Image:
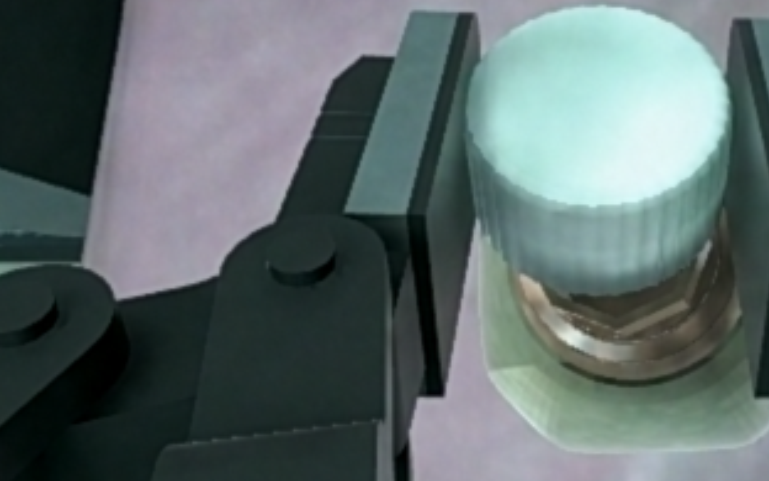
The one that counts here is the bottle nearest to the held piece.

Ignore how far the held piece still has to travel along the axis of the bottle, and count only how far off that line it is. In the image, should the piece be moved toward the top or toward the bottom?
Bottom
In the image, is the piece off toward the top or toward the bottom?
Top
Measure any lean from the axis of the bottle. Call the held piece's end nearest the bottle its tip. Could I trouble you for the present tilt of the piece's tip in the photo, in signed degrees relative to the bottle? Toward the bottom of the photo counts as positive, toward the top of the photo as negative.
+25°
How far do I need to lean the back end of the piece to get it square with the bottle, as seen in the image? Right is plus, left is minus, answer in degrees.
-6°
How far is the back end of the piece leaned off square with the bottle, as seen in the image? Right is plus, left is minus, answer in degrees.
6°
